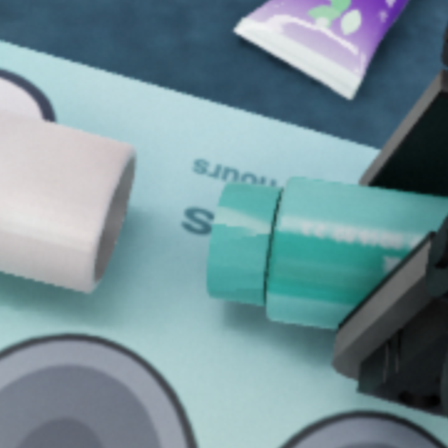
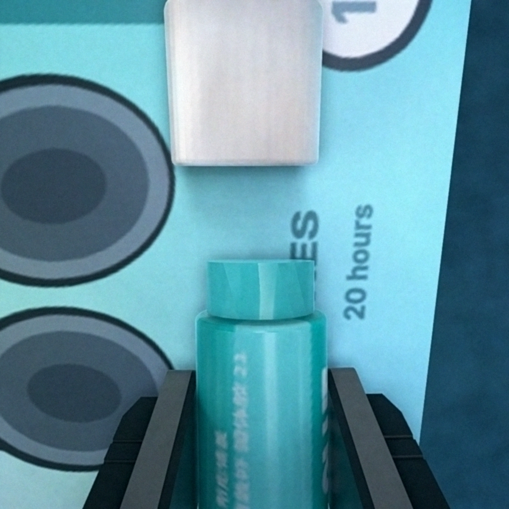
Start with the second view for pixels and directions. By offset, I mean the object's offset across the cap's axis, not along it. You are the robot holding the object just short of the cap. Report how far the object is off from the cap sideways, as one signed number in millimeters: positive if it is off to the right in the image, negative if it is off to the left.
+2.7 mm

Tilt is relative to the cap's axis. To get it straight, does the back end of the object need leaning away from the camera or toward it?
Away from the camera

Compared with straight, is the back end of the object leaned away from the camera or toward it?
Toward the camera

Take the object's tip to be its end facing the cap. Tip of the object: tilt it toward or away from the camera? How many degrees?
Toward, 12°

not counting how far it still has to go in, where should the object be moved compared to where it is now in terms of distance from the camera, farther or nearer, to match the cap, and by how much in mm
nearer, 1.8 mm

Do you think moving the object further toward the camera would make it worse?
No
